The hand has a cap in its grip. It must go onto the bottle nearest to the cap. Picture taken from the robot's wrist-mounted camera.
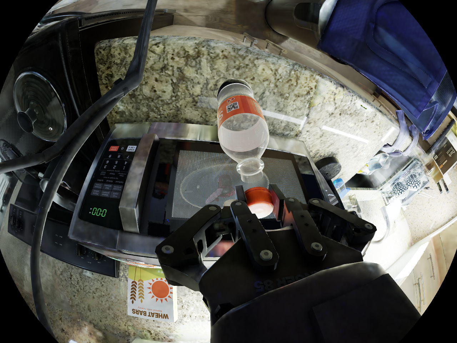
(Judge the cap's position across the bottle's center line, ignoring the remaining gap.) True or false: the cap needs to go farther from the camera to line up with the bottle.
True

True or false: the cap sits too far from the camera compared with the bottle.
False

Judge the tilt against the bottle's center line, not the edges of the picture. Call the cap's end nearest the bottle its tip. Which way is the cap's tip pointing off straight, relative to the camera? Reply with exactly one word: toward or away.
away

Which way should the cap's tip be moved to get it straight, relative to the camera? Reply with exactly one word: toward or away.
toward
